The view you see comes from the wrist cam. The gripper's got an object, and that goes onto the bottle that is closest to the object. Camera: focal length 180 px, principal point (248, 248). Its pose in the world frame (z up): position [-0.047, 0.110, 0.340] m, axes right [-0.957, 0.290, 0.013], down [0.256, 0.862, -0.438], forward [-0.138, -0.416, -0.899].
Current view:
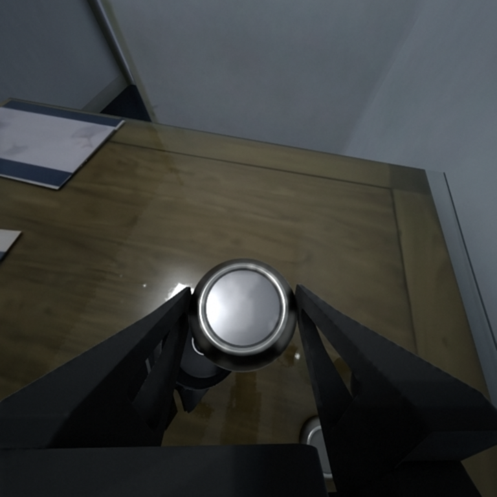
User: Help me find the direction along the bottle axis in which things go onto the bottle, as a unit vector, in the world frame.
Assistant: [0.00, 0.00, -1.00]
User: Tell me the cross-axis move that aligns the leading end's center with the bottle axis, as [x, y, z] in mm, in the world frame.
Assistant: [33.6, 7.6, 0.0]
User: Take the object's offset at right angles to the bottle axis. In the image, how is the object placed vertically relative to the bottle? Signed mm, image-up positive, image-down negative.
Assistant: +17.1 mm
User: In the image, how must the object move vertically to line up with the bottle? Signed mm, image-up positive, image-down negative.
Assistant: -17.1 mm
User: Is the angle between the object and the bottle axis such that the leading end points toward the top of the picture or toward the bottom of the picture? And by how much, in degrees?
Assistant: 4° down
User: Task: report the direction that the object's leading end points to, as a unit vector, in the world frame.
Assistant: [0.03, 0.07, -1.00]
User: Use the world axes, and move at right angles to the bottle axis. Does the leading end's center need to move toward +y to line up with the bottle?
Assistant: Yes
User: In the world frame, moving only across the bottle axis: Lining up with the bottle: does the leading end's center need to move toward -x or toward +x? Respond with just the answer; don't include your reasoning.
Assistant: +x
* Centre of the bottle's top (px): (201, 339)
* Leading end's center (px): (243, 308)
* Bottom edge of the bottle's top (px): (196, 390)
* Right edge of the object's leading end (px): (295, 308)
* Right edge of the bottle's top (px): (243, 339)
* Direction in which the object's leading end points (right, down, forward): [-0.02, 0.51, 0.86]
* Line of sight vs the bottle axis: 12°
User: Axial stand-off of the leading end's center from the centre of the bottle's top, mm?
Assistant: Unclear from nearly end-on: probably 28 to 43 mm. A look from the side would settle it.
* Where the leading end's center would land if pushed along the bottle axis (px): (243, 314)
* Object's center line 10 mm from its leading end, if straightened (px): (243, 306)
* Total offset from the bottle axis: 34.4 mm
